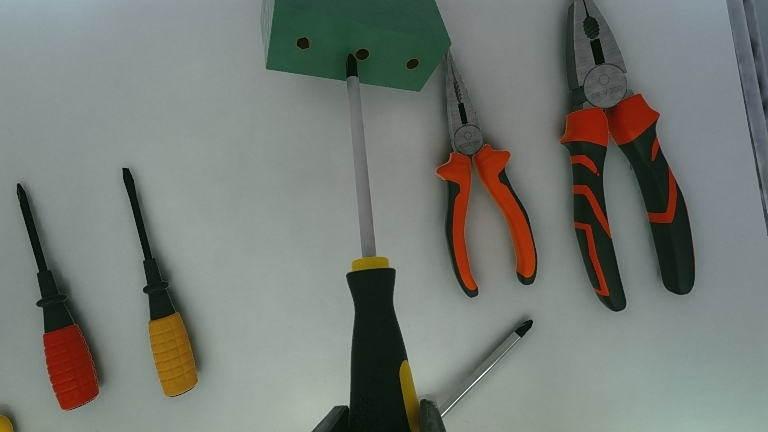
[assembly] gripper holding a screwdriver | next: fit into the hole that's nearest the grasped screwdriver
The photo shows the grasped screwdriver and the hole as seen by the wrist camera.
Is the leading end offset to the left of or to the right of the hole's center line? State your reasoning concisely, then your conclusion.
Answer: Leading end at (350, 54), hole at (362, 54)
Gap along the axis ≈ 0.6 mm
Pushed straight in, it lands at (349, 53)
Its miss has a component of 11.8 px to the left
Scale that way ≈ 1.99 px/mm
Offset = 11.8 / 1.99 = 5.9 mm
Answer: Left
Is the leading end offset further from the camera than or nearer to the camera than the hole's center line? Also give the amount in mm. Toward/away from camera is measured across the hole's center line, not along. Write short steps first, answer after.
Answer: Leading end at (350, 54), hole at (362, 54)
Gap along the axis ≈ 0.6 mm
Pushed straight in, it lands at (349, 53)
Its miss has a component of 4.0 px nearer to the camera
Scale that way ≈ 1.6 px/mm
Offset = 4.0 / 1.6 = 2.5 mm
Answer: 2.5 mm nearer
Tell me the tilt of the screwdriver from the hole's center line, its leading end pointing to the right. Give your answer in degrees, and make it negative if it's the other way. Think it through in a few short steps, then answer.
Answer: Leading end at (350, 54)
50 mm back along its center line: (358, 146)
If it were straight, that would be at (370, 137)
The difference has a component of 13.4 px to the left
At about 2.19 px/mm, that's 13.4 / 2.19 = 6.1 mm
Its back end leans asin(6.1 / 50) = 7° that way, so its leading end points to the right
Answer: 7
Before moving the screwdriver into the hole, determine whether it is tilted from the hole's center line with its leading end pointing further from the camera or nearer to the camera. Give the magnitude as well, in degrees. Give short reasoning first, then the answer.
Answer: Leading end at (350, 54)
50 mm back along its center line: (358, 146)
If it were straight, that would be at (370, 137)
The difference has a component of 7.1 px further from the camera
At about 1.24 px/mm, that's 7.1 / 1.24 = 5.7 mm
Its back end leans asin(5.7 / 50) = 7° that way, so its leading end points nearer to the camera
Answer: 7° nearer
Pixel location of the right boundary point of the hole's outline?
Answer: (368, 52)
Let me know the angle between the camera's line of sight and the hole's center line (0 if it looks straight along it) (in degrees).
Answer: 44
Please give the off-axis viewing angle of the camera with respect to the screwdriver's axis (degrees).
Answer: 51
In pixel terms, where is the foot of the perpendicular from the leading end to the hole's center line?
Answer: (362, 55)
